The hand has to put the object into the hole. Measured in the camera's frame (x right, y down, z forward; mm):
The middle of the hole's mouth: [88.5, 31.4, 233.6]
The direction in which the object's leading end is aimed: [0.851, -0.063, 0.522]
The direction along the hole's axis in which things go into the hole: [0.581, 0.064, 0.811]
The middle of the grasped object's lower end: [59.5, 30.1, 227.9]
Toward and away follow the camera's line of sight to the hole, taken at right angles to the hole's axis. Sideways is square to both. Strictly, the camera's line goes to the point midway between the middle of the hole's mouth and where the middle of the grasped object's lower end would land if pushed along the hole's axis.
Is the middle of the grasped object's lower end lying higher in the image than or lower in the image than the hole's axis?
higher
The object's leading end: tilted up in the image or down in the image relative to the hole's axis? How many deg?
up, 2.1 degrees
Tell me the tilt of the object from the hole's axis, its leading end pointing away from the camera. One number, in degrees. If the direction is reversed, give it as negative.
-23.9
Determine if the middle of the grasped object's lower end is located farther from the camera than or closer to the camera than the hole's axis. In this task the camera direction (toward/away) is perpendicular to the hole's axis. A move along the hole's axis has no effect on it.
farther
